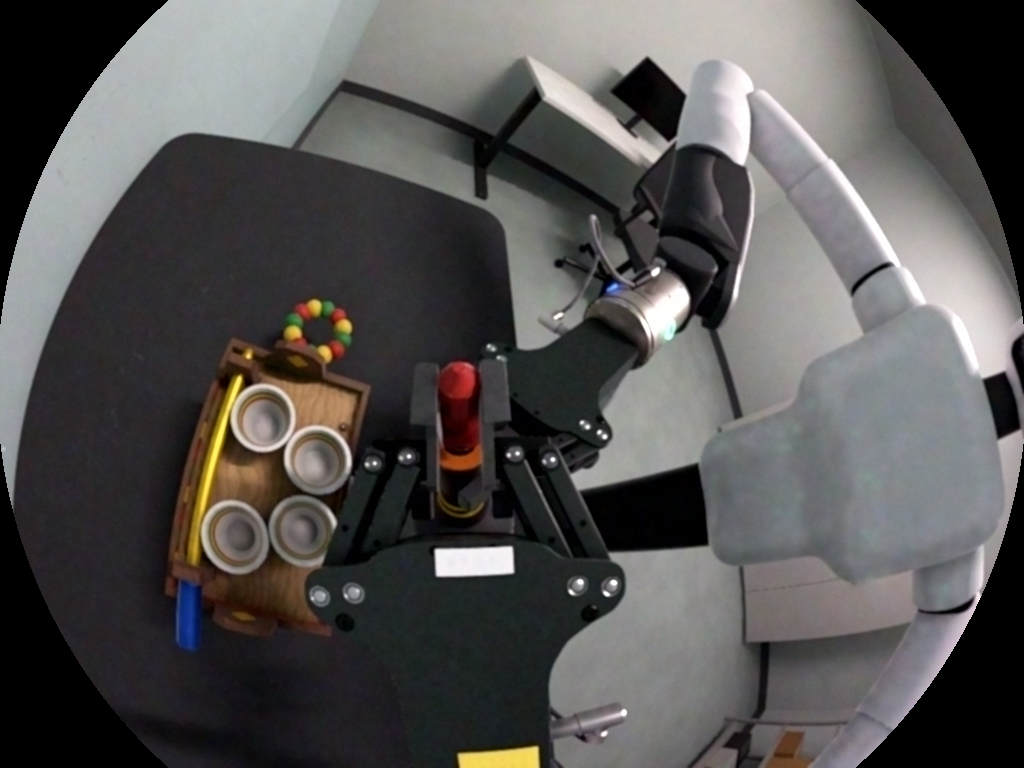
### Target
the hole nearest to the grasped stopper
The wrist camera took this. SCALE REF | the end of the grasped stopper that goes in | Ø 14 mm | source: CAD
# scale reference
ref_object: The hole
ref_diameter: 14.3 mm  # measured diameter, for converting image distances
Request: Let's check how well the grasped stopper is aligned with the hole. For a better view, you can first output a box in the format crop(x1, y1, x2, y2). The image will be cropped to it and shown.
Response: crop(390, 360, 560, 530)
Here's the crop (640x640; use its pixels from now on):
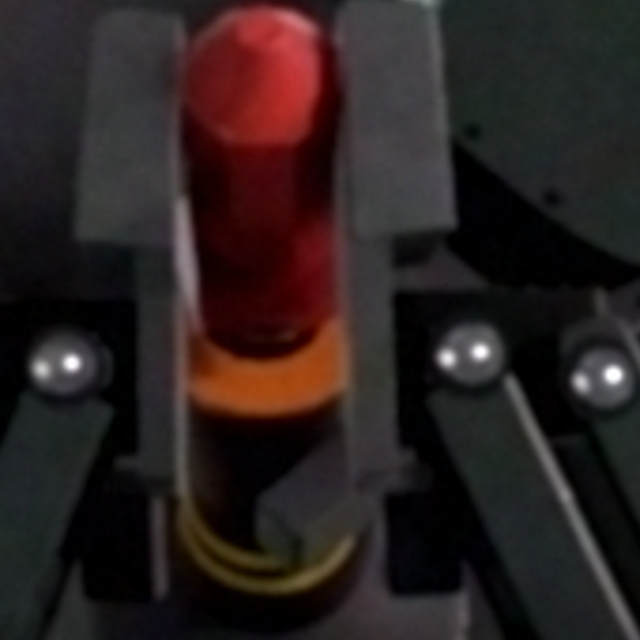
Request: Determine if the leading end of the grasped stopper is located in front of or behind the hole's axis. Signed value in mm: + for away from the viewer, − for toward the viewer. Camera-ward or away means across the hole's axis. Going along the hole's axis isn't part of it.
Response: -3.7
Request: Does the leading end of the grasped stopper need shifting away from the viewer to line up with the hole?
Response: Yes
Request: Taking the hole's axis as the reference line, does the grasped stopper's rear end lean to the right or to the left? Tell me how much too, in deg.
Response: 0°
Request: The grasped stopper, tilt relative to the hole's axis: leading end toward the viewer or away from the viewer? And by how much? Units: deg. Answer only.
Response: Away, 7°
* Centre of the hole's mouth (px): x=259, y=303
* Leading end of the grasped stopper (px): x=265, y=290
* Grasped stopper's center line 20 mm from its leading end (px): x=263, y=195
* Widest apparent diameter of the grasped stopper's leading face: 125 px
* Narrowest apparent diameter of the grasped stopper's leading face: 112 px
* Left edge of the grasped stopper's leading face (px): x=202, y=292
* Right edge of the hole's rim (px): x=325, y=301
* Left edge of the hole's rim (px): x=193, y=305
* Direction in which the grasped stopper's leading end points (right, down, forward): [-0.11, 0.57, 0.81]
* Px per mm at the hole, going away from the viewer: 7.5
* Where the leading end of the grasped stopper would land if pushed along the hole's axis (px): x=266, y=331
